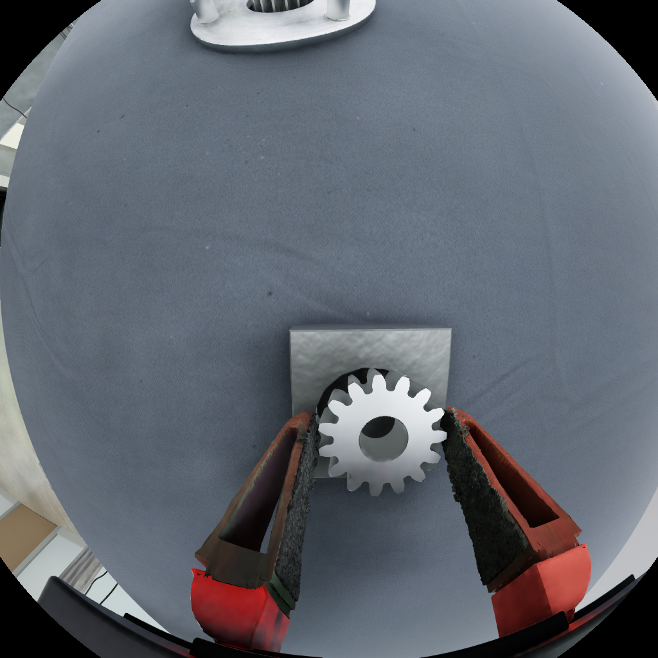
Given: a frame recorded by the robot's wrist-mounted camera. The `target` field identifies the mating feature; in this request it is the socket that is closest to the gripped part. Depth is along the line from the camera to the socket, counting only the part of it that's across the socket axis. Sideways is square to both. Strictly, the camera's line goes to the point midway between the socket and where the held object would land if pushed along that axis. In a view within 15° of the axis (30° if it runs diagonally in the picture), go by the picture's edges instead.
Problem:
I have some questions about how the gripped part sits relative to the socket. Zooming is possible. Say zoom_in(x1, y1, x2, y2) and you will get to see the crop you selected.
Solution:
zoom_in(270, 300, 510, 540)
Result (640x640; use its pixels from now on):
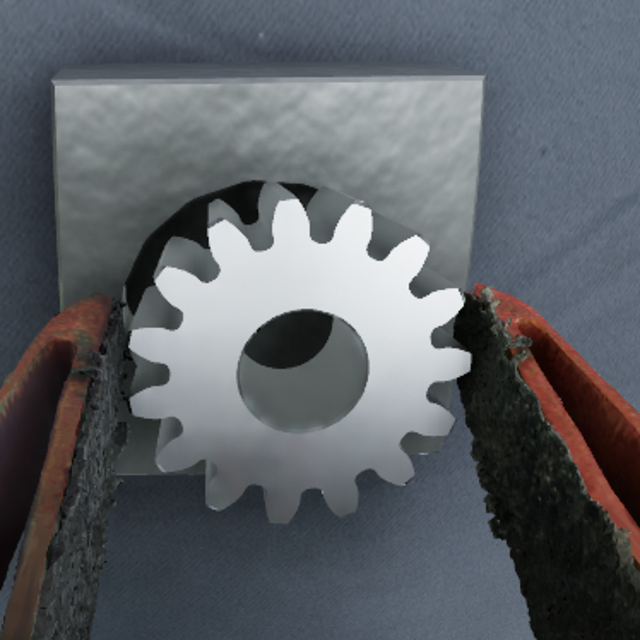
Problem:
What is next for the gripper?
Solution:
Tilt the gripped part's tail end 12 degrees farther from the camera, pivoting on its leading end. Shift the gripped part 3 mm left. Then slide it straight in.
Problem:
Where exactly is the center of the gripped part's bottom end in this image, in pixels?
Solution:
[283, 320]
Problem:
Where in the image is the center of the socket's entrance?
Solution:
[259, 312]
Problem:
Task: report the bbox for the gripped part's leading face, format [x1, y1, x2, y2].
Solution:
[144, 182, 419, 447]
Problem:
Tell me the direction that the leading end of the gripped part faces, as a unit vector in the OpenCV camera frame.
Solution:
[0.07, 0.08, 0.99]
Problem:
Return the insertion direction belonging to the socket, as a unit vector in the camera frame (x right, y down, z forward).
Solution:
[-0.02, -0.12, 0.99]
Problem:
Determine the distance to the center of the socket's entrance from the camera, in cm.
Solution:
11.8 cm
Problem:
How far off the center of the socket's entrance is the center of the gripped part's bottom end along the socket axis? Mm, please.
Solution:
6 mm
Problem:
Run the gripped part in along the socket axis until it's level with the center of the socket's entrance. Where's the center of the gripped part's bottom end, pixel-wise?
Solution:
[276, 305]
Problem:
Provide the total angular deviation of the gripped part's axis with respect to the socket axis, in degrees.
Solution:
12
